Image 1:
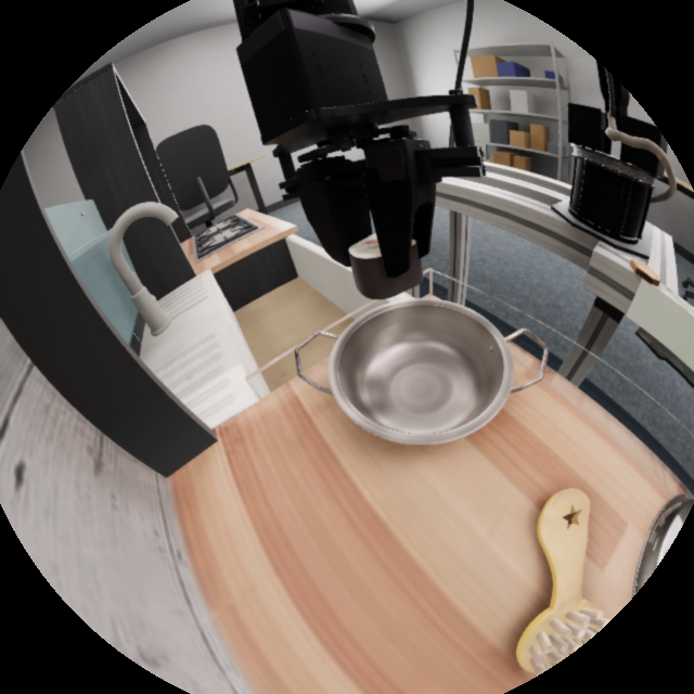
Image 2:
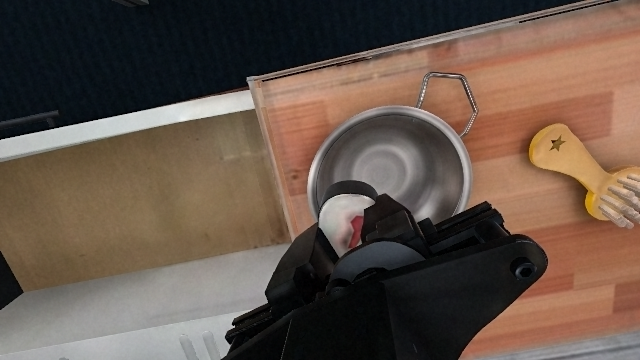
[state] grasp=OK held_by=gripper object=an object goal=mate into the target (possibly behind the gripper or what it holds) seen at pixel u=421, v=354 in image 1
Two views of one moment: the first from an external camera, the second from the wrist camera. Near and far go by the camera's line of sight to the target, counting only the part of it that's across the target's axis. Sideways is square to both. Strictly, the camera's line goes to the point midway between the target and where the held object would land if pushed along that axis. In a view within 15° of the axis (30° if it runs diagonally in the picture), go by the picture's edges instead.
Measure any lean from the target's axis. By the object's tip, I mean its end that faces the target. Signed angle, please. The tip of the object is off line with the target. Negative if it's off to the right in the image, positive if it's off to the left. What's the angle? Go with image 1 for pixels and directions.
-2°
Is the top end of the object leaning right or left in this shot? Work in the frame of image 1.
Left.
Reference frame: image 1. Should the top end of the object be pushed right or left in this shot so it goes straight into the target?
Right.
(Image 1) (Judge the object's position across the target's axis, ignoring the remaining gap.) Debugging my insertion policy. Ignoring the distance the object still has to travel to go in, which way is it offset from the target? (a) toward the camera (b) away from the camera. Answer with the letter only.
b
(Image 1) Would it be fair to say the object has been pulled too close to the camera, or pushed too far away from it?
pushed
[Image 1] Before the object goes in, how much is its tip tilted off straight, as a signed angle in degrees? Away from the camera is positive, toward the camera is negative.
-7°
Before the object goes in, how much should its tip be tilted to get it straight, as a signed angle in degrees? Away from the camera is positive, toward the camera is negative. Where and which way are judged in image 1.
+7°
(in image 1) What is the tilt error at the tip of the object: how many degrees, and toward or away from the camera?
7° toward the camera
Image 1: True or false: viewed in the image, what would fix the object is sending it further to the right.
True
